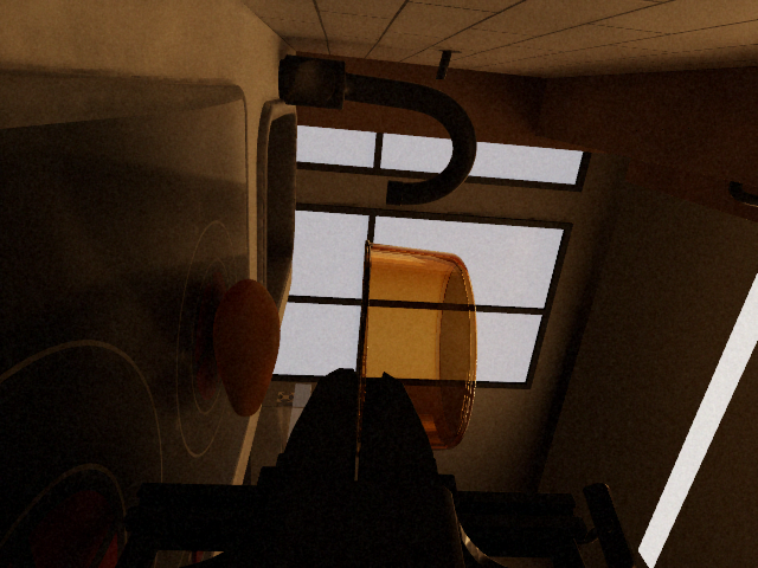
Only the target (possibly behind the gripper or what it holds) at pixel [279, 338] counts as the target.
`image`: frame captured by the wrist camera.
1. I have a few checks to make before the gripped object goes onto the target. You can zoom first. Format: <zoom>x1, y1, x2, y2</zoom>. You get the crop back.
<zoom>210, 188, 590, 568</zoom>
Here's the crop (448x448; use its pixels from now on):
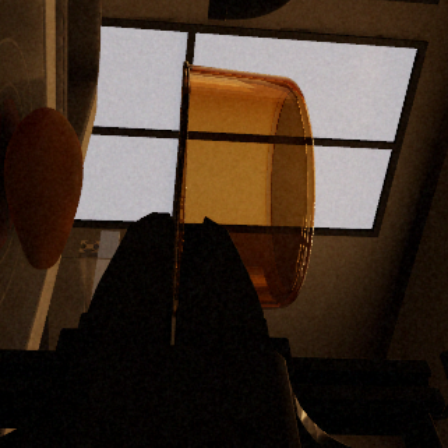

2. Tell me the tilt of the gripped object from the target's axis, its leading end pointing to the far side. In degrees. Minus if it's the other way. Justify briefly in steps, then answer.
If it were straight, the gripped object would be seen about 94° from end-on
It's seen about 91° from end-on
Its back end leans 94 - 91 = 3° to the near side, so its leading end points to the far side
Final answer: 3
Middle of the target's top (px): [82, 176]
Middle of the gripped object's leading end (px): [177, 185]
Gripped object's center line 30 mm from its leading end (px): [264, 188]
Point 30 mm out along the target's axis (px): [169, 180]
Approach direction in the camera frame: [-0.99, -0.06, -0.11]
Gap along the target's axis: 32.6 mm
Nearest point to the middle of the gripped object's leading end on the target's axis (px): [177, 180]
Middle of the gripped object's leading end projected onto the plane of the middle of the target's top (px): [81, 181]
